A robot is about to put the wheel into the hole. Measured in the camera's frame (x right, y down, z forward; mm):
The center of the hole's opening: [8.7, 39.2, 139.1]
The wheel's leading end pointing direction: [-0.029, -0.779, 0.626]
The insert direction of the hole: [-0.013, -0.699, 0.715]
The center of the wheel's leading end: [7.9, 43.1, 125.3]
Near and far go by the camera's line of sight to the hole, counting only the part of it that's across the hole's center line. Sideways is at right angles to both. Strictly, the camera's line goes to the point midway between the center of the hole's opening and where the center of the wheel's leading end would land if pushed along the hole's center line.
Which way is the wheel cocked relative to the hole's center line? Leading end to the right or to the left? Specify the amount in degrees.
0°
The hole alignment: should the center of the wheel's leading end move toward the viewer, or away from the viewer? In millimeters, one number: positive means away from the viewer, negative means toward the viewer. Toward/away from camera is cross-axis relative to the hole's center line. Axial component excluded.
+7
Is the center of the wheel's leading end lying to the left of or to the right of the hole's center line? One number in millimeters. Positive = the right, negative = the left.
0
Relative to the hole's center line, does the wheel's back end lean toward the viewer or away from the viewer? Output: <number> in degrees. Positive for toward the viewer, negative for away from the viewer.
-7
